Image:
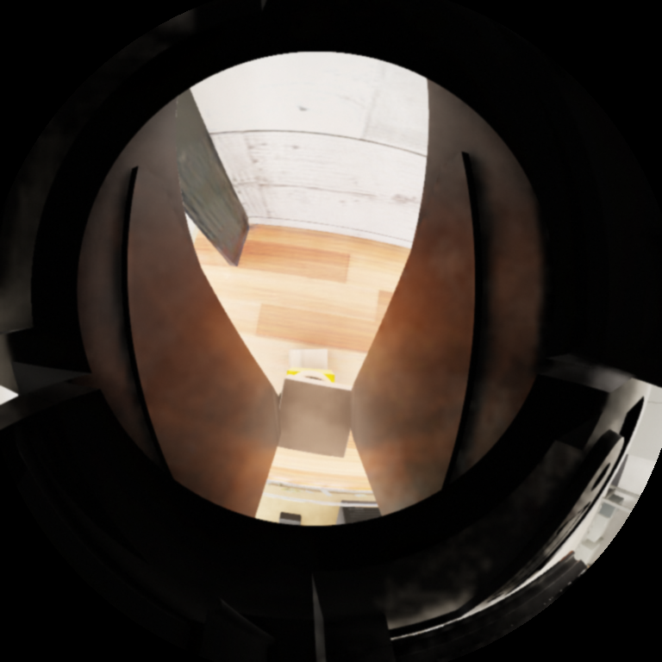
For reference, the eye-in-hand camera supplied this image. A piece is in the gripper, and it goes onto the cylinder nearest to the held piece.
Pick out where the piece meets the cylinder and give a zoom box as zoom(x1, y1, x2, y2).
zoom(260, 340, 410, 490)
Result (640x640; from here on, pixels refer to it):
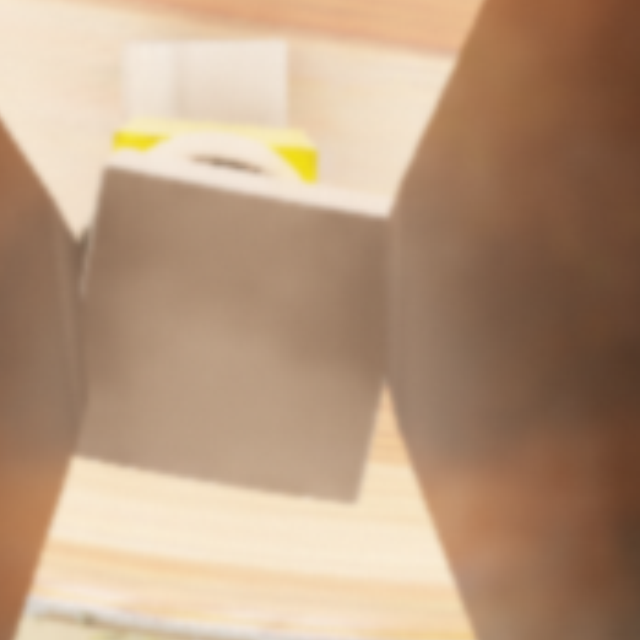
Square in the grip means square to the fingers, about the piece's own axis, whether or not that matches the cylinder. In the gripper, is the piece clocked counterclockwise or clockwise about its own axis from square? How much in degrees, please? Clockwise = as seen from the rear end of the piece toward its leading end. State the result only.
clockwise, 13 degrees
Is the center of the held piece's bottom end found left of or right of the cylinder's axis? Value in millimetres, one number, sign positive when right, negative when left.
+3
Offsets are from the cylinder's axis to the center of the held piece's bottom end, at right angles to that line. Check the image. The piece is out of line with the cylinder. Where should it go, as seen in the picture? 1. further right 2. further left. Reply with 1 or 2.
2
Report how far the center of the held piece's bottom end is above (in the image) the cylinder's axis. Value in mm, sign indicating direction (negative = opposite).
0
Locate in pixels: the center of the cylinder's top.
(205, 290)
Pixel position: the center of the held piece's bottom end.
(234, 305)
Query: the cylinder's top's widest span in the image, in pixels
276 px
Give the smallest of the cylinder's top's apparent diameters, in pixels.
262 px
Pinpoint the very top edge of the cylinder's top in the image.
(203, 153)
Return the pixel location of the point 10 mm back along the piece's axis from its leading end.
(233, 332)
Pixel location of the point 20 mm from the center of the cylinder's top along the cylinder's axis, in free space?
(199, 342)
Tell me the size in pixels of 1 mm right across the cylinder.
9.1
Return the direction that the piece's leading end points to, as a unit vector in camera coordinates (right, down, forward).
[-0.06, 0.07, 1.00]
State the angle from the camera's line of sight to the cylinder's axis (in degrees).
14 degrees
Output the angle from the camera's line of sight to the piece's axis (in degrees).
15 degrees
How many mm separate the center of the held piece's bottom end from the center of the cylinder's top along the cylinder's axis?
Unclear when looking along the axis: probably 0 to 10 mm. A look from the side would help.
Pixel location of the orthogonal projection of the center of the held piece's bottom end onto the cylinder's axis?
(203, 302)
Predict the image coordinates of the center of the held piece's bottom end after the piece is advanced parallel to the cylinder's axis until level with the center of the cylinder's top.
(234, 294)
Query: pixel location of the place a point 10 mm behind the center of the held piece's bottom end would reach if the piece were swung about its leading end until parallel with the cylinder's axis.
(234, 332)
